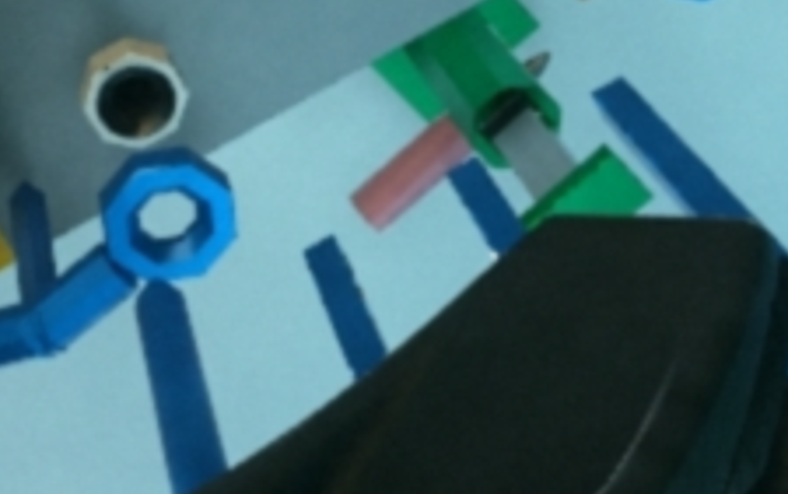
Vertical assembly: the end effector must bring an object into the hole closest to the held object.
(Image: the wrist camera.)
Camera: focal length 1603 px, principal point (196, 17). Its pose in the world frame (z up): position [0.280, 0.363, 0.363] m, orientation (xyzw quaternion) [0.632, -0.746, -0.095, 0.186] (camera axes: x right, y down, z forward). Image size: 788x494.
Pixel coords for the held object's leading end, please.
(155, 287)

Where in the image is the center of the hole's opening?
(170, 224)

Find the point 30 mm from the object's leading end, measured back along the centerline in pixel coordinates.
(192, 445)

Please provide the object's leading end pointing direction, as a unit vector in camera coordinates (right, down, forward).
[-0.15, -0.38, 0.91]

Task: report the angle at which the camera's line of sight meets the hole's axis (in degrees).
30.8°

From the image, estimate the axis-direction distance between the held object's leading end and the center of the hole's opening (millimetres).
7 mm

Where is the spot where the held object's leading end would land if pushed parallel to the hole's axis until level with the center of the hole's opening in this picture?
(148, 256)

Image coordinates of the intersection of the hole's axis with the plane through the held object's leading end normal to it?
(179, 254)

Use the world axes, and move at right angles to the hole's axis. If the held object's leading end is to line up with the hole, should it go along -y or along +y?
-y

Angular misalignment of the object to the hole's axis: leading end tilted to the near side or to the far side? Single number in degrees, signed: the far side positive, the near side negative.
0.3

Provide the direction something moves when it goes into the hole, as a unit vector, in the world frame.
[0.00, 0.00, -1.00]

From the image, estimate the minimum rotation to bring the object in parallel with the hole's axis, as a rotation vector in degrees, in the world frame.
[1, 0, 0]

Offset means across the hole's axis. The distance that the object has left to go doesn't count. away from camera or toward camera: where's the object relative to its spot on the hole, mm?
away from camera, 4 mm

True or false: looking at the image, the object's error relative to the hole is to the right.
False

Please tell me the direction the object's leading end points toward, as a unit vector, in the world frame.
[0.00, -0.01, -1.00]

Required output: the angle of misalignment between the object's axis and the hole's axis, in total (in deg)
0.8°
